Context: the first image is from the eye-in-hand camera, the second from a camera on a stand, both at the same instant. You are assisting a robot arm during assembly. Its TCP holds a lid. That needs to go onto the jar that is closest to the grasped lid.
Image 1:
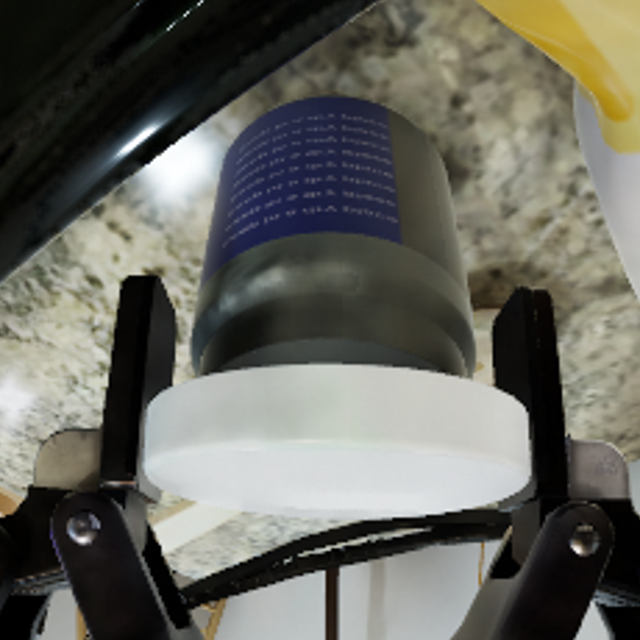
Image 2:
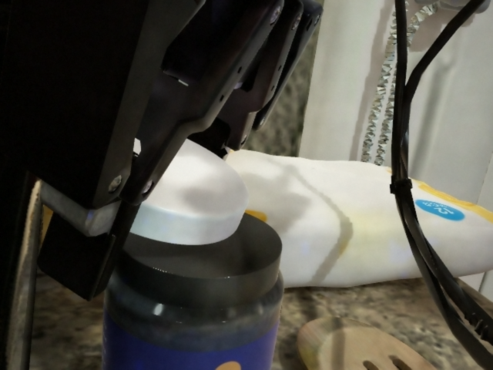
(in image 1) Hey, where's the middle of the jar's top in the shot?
(332, 428)
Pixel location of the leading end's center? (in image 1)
(336, 429)
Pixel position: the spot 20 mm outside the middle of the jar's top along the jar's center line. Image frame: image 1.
(329, 516)
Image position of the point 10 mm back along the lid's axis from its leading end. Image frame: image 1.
(335, 486)
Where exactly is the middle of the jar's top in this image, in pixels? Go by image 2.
(200, 233)
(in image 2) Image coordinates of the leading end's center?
(154, 188)
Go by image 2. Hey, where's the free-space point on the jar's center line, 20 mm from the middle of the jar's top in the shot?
(206, 180)
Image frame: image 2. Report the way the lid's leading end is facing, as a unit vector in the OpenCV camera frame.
[-0.39, 0.84, 0.38]
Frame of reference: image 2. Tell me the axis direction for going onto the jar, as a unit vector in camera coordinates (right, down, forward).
[-0.12, 0.93, 0.33]
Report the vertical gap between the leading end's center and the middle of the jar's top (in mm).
12.4
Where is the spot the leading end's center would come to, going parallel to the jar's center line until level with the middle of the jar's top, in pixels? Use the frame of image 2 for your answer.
(152, 220)
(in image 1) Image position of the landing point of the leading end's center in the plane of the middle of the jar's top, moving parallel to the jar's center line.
(338, 372)
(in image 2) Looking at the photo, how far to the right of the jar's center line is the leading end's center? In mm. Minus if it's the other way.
-17.7
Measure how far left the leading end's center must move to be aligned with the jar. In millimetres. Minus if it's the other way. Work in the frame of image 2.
-17.7
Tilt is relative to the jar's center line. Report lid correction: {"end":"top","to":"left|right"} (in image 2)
{"end":"top","to":"left"}
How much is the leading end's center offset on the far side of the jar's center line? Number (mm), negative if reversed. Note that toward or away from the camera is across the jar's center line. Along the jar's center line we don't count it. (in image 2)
8.5
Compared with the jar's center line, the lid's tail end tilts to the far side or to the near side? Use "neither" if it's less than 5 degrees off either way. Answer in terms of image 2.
near side
